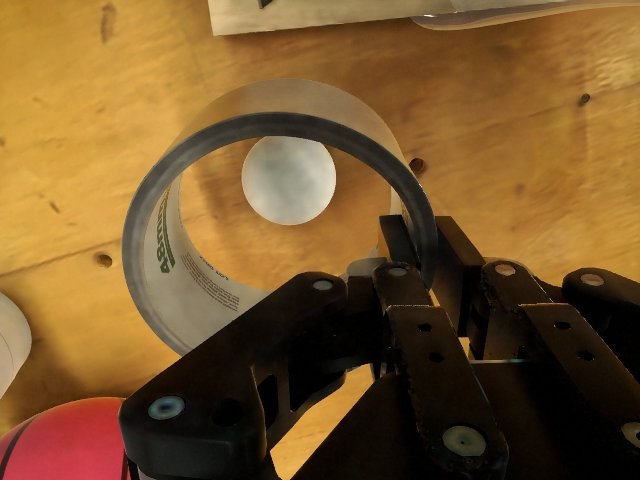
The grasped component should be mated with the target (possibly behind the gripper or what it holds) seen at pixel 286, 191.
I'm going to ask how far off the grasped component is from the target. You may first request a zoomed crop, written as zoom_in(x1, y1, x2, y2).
zoom_in(60, 0, 430, 370)
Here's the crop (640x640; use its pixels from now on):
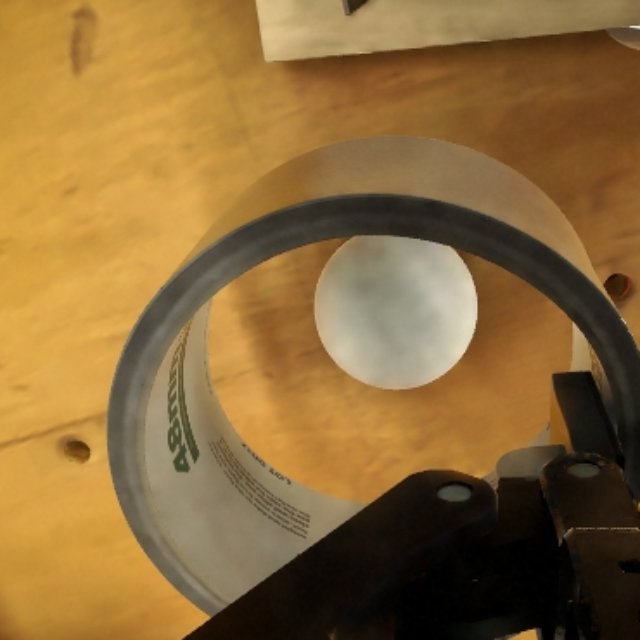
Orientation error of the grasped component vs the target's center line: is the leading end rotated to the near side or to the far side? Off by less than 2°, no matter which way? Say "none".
near side
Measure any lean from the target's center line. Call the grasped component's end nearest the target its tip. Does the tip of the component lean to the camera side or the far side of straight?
It leans to the camera side, by 4.3°.
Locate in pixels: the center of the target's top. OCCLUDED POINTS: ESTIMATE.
(392, 331)
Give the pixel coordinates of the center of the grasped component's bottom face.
(388, 348)
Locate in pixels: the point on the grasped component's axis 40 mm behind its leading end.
(377, 435)
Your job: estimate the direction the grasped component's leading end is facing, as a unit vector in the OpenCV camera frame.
[-0.01, -0.45, 0.89]
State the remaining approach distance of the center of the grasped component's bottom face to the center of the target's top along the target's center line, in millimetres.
11 mm
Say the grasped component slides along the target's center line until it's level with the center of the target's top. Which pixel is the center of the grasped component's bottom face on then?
(391, 332)
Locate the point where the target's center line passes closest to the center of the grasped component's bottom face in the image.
(389, 347)
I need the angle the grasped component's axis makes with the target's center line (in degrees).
4.5°
